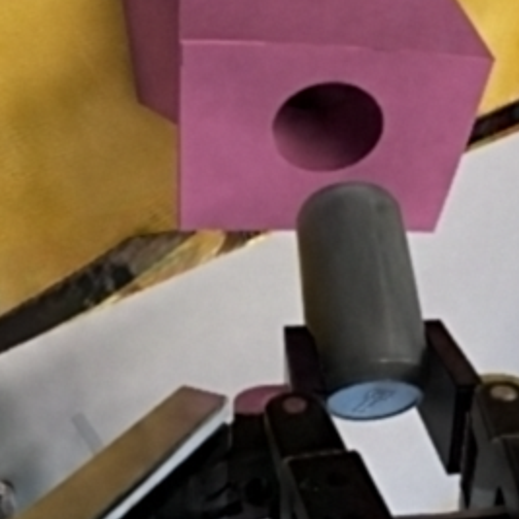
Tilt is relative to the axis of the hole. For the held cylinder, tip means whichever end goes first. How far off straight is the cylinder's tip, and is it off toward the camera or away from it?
6°, toward the camera
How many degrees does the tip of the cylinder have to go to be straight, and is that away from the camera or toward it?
6°, away from the camera
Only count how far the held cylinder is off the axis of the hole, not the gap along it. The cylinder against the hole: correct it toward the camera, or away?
toward the camera
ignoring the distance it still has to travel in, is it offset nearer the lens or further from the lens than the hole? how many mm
further from the lens, 8.0 mm
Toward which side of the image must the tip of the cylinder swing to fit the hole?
Left
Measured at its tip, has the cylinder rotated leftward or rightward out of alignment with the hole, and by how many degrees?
Rightward, 4°
